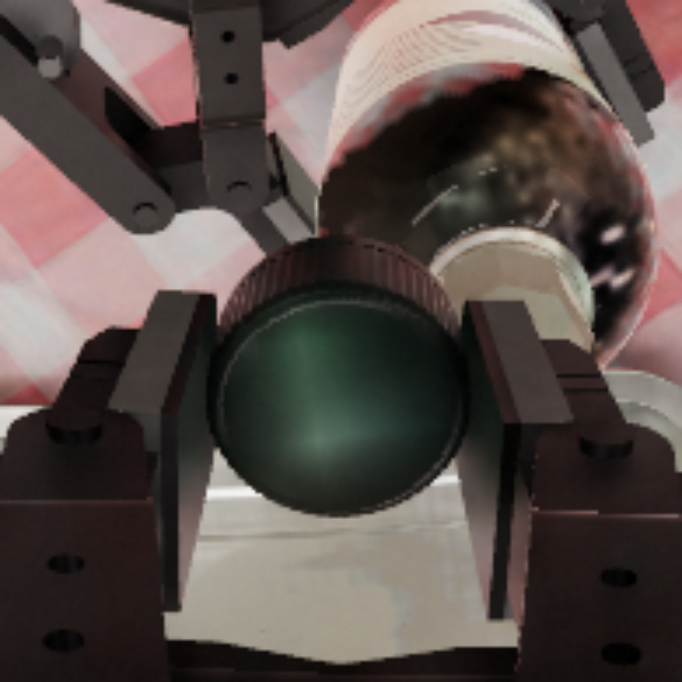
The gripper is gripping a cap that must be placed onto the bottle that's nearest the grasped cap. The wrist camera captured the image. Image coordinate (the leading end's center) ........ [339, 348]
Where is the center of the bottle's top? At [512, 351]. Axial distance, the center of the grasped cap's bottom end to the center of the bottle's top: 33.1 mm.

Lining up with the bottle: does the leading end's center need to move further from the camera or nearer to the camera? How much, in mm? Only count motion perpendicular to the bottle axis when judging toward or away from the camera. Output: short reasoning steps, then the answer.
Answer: Leading end at [339, 348], bottle at [512, 351]
Gap along the axis ≈ 33.1 mm
Pushed straight on, it lands at [346, 258]
Its miss has a component of 107.6 px nearer to the camera
Scale that way ≈ 6.29 px/mm
Offset = 107.6 / 6.29 = 17.1 mm
So: 17.1 mm further
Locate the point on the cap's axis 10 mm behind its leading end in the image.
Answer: [338, 382]
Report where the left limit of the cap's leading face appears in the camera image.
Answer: [217, 358]
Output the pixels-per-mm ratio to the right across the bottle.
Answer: 6.8
